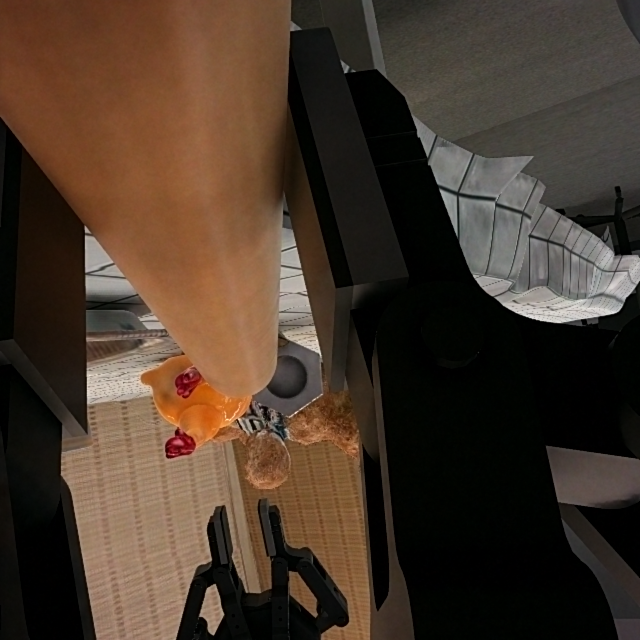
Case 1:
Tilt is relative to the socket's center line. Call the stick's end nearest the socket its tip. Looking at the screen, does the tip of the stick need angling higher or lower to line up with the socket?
Higher

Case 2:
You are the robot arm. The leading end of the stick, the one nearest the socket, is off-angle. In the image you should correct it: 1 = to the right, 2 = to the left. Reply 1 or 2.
1

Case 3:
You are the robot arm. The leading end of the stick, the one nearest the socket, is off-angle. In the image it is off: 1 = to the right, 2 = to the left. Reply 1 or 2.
2

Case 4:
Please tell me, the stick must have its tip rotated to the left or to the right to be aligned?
To the right.
